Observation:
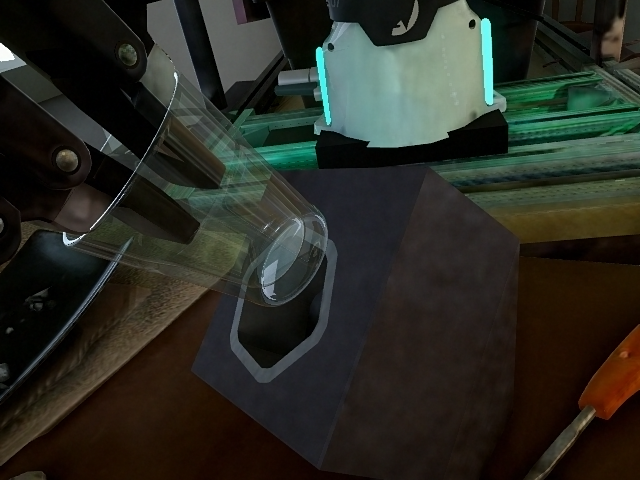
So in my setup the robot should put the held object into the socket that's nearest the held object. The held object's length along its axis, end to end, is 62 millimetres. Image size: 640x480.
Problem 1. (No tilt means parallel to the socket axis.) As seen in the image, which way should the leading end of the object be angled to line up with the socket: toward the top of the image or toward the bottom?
top
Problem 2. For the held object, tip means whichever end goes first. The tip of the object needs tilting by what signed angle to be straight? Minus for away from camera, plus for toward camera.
-2°
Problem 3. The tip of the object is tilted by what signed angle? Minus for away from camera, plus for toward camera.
+2°
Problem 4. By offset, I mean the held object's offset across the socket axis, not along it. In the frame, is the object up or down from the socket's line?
It's up from the line in the frame.
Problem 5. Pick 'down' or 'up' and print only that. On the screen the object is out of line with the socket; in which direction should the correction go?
down
